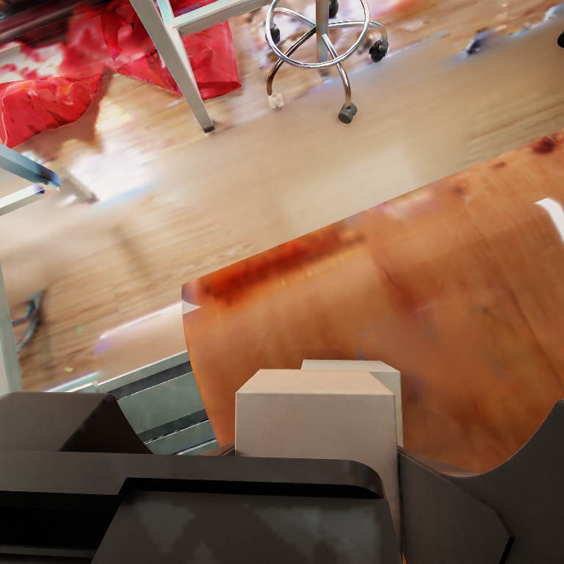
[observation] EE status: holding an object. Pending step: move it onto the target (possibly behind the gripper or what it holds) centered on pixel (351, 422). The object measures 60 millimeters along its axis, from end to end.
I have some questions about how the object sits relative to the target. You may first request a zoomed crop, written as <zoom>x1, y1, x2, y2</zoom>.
<zoom>100, 210, 440, 550</zoom>
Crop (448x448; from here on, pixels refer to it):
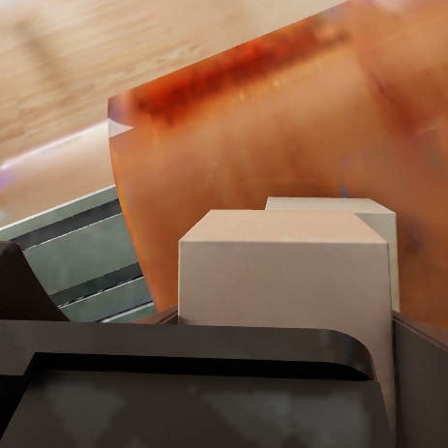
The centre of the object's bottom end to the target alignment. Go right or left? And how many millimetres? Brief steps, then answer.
Leading end at (281, 283), target at (331, 279)
Gap along the axis ≈ 17.2 mm
Pushed straight on, it lands at (281, 271)
Its miss has a component of 47.3 px left
Scale that way ≈ 2.24 px/mm
Offset = 47.3 / 2.24 = 21.1 mm
=> right, 21.1 mm
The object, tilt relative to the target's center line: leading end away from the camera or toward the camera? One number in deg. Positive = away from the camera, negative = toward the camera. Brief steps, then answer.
If it were straight, the object would be seen about 16° from end-on
It's seen about 17° from end-on
Its rear end leans 17 - 16 = 1° away from the camera, so its leading end points toward the camera
=> -1
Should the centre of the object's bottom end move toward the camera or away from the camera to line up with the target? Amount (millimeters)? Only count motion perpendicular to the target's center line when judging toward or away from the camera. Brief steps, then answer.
Leading end at (281, 283), target at (331, 279)
Gap along the axis ≈ 17.2 mm
Pushed straight on, it lands at (281, 271)
Its miss has a component of 16.7 px toward the camera
Scale that way ≈ 2.35 px/mm
Offset = 16.7 / 2.35 = 7.1 mm
=> away, 7.1 mm
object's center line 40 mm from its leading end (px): (282, 322)
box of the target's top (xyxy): [264, 209, 402, 354]
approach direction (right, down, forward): [0.09, 0.13, 0.99]
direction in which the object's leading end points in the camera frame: [0.08, 0.12, 0.99]
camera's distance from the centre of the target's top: 21.0 cm
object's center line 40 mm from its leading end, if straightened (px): (281, 321)
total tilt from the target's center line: 1°
